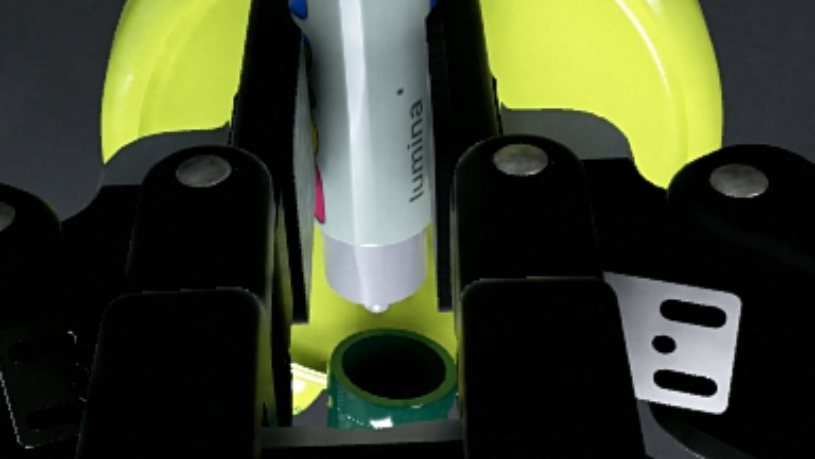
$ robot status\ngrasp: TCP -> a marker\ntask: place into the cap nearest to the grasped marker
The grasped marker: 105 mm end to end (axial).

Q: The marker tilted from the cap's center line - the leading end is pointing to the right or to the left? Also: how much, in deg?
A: 7 degrees right
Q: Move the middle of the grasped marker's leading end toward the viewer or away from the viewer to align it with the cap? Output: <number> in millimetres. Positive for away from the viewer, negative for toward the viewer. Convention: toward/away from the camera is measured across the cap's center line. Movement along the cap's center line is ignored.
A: +3
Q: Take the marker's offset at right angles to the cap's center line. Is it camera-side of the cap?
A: Yes.
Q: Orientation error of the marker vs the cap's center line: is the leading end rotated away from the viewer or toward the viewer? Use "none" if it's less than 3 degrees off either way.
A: away
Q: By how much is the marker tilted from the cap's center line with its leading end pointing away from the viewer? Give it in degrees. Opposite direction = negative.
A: +12
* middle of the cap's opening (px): (393, 366)
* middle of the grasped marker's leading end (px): (377, 308)
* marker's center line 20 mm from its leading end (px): (371, 196)
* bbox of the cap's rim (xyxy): [341, 334, 445, 398]
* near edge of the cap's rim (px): (390, 399)
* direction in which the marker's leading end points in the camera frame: [0.02, 0.72, 0.69]
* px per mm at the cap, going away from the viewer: 4.3
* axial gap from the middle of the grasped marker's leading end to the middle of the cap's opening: 12 mm
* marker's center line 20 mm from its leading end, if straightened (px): (393, 179)
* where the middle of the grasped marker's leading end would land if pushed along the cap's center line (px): (369, 377)
